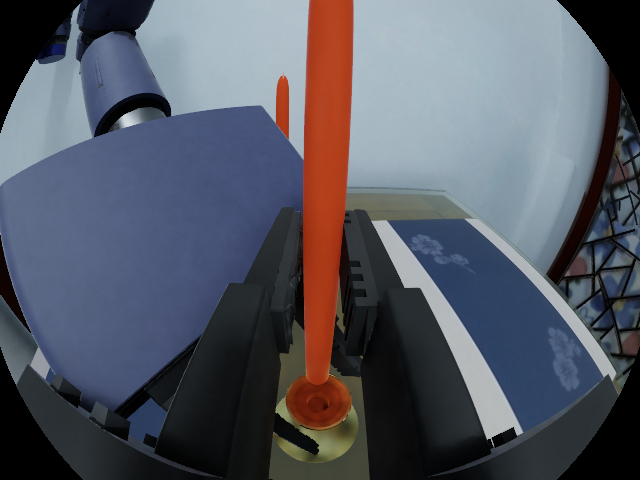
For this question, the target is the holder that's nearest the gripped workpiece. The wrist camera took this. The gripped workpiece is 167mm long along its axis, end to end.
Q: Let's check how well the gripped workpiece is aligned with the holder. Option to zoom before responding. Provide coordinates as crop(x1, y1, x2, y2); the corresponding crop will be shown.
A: crop(260, 310, 390, 440)
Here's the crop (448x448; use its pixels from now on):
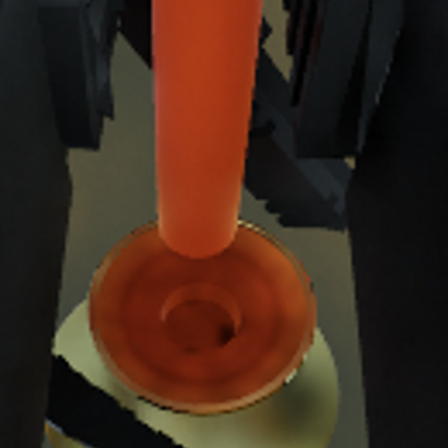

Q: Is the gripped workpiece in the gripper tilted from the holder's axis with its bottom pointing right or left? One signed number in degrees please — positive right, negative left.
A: 1

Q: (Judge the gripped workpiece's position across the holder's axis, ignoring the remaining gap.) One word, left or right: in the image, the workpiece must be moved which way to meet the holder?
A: right

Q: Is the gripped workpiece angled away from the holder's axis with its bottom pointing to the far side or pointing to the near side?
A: Near side

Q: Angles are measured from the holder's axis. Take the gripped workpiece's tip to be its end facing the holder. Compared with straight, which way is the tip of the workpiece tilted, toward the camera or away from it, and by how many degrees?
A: Toward the camera, 3°

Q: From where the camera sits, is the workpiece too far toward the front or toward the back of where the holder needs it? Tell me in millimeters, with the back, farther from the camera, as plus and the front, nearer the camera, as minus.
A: +10.6 mm

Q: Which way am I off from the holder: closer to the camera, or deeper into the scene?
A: Deeper into the scene.
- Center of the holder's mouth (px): [201, 308]
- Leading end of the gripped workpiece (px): [197, 227]
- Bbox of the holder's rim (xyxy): [100, 222, 302, 400]
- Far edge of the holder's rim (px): [211, 222]
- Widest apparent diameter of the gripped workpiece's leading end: 78 px
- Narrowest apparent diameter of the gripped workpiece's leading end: 65 px
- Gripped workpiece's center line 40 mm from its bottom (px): [204, 70]
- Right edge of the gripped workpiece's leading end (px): [236, 230]
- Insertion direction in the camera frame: [-0.04, 0.84, 0.55]
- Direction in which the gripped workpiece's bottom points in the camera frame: [-0.03, 0.87, 0.50]
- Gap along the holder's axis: 8.4 mm
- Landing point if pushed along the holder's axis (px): [195, 247]
